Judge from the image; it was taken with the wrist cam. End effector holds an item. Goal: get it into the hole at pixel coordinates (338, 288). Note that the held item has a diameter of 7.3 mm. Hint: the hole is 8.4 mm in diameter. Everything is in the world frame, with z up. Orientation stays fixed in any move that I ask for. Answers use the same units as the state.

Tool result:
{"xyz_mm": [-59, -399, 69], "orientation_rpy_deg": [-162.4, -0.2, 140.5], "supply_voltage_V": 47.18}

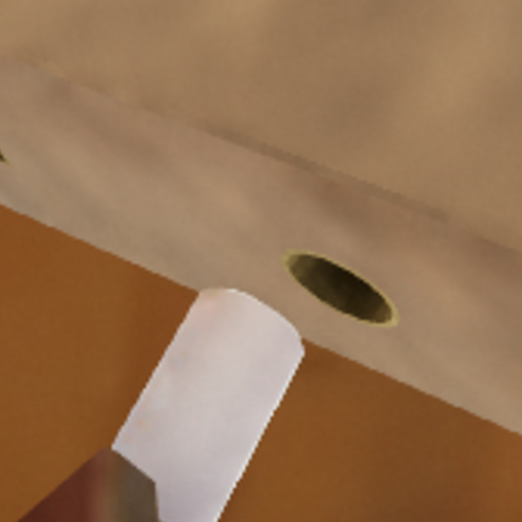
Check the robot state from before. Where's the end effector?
[-59, -399, 69]
